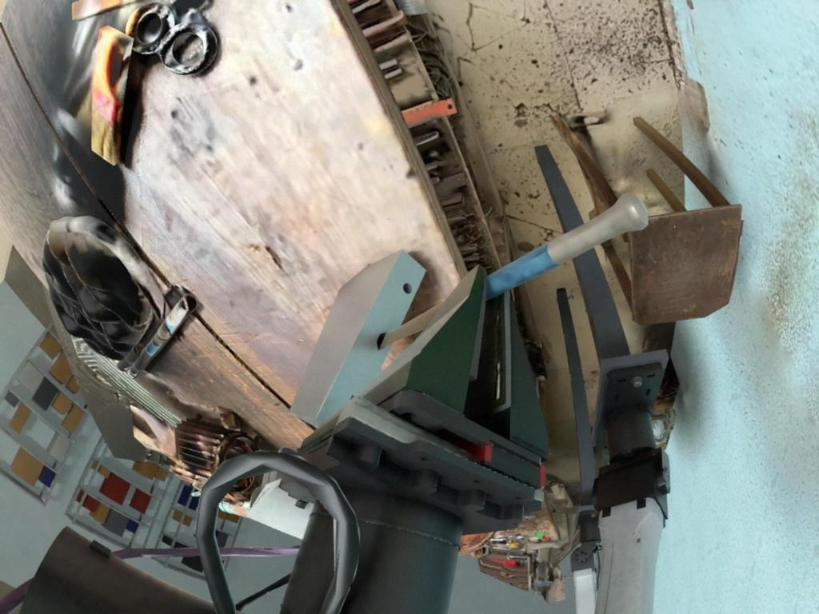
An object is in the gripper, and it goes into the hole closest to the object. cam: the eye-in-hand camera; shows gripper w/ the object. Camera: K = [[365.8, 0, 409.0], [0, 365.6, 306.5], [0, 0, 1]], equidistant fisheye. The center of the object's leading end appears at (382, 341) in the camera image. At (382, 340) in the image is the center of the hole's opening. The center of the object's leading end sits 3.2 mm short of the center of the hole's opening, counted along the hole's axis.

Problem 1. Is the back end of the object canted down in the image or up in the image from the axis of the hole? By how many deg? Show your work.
Leading end at (382, 341)
50 mm back along its center line: (420, 322)
If it were straight, that would be at (429, 333)
The difference has a component of 11.9 px up in the image
At about 1.7 px/mm, that's 11.9 / 1.7 = 7.0 mm
Its back end leans asin(7.0 / 50) = 8° that way, so its leading end points down in the image
=> Up, 8°
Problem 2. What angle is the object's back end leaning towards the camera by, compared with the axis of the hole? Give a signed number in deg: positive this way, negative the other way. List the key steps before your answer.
Leading end at (382, 341)
50 mm back along its center line: (420, 322)
If it were straight, that would be at (429, 333)
The difference has a component of 6.4 px closer to the camera
At about 1.28 px/mm, that's 6.4 / 1.28 = 5.0 mm
Its back end leans asin(5.0 / 50) = 6° that way, so its leading end points farther from the camera
=> 6
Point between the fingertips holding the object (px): (477, 291)
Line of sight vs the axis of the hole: 34°
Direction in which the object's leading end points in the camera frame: [-0.50, 0.30, 0.81]
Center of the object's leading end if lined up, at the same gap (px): (384, 340)
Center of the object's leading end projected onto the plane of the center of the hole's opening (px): (380, 342)
